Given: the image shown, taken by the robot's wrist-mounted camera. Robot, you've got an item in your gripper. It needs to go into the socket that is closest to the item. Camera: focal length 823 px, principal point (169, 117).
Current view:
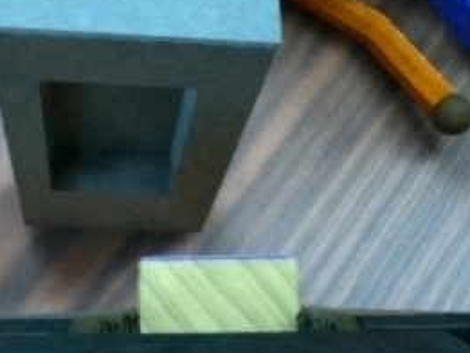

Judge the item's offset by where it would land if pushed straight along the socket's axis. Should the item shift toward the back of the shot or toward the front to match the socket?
Toward the front
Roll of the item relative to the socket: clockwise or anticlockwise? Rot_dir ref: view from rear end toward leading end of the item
anticlockwise
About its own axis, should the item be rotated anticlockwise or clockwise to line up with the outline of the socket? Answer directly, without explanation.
clockwise
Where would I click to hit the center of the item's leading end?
(220, 291)
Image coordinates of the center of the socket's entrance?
(114, 146)
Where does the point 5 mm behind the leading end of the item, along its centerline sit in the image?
(221, 313)
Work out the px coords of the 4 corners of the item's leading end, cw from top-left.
(137, 255), (297, 253), (283, 317), (165, 319)
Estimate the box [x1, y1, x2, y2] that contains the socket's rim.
[38, 80, 198, 195]
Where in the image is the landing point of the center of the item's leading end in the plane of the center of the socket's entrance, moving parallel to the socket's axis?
(218, 161)
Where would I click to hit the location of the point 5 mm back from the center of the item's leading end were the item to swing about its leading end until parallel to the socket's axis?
(221, 313)
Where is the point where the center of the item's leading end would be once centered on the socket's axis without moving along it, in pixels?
(108, 281)
